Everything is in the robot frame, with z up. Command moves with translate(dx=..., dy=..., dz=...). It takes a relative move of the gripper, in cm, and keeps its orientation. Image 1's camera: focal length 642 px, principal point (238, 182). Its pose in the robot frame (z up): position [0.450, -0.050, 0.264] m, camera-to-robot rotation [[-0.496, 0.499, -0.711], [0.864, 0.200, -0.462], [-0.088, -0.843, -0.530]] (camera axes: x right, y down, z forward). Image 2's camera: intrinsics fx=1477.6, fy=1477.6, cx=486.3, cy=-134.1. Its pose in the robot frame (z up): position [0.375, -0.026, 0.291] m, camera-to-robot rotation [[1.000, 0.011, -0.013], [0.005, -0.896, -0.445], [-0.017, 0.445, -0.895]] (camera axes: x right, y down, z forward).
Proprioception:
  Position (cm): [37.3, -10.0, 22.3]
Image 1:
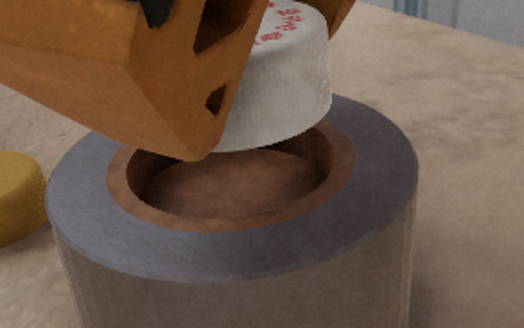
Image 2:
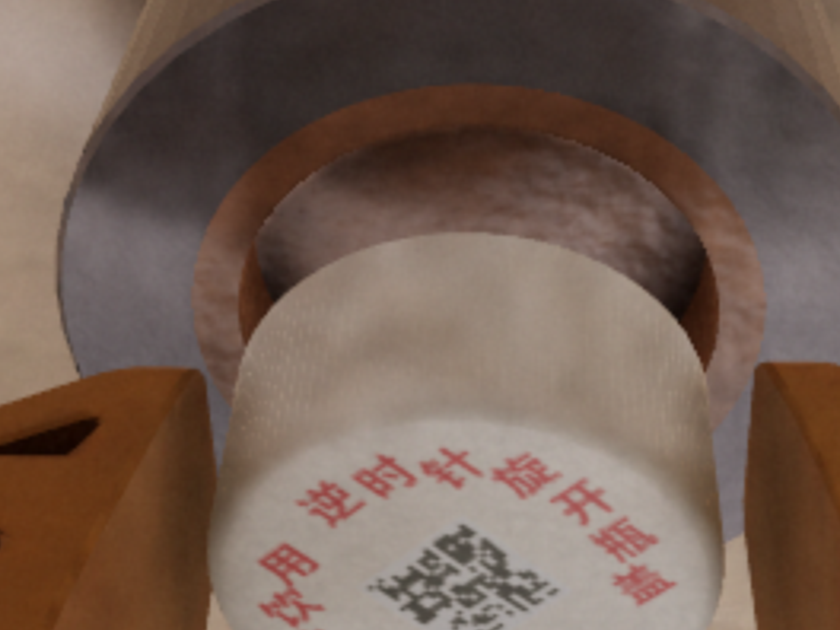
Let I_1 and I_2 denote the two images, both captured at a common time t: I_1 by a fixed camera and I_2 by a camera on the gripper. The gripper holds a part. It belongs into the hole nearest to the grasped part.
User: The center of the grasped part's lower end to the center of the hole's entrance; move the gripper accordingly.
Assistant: translate(dx=0.0, dy=-0.2, dz=-1.0)
